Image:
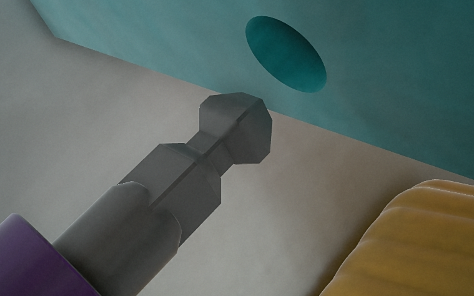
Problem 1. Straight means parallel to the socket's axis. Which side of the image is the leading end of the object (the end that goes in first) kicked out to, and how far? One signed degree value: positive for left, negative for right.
-2°
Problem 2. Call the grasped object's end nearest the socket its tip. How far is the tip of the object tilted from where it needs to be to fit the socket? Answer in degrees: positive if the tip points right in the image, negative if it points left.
+2°
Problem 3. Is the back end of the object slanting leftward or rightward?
It slants leftward.
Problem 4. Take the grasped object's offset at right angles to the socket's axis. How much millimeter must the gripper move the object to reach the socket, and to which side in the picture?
1.5 mm to the left
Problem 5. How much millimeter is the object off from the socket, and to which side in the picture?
1.5 mm to the right
